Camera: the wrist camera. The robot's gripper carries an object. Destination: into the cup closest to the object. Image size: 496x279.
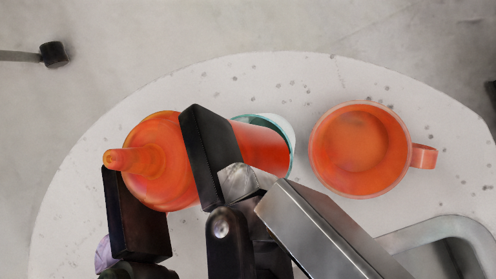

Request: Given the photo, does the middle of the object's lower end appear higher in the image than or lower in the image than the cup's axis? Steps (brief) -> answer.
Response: Leading end at (259, 158), cup at (249, 157)
Gap along the axis ≈ 6.2 mm
Pushed straight in, it lands at (261, 156)
Its miss has a component of 1.8 px up in the image
Scale that way ≈ 1.8 px/mm
Offset = 1.8 / 1.8 = 1.0 mm
Answer: Higher
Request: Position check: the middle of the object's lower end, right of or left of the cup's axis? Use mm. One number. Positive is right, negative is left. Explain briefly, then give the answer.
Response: Leading end at (259, 158), cup at (249, 157)
Gap along the axis ≈ 6.2 mm
Pushed straight in, it lands at (261, 156)
Its miss has a component of 12.5 px right
Scale that way ≈ 1.79 px/mm
Offset = 12.5 / 1.79 = 7.0 mm
Answer: +7.0
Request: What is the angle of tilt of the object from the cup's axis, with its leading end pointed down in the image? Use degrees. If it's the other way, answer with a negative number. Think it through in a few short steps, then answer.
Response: Leading end at (259, 158)
50 mm back along its center line: (219, 166)
If it were straight, that would be at (237, 179)
The difference has a component of 12.2 px up in the image
At about 2.36 px/mm, that's 12.2 / 2.36 = 5.2 mm
Its tail end leans asin(5.2 / 50) = 6° that way, so its leading end points down in the image
Answer: +6
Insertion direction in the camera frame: [0.21, -0.13, 0.97]
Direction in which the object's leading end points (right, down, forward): [0.36, -0.02, 0.93]
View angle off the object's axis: 20°
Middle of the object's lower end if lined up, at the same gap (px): (246, 159)
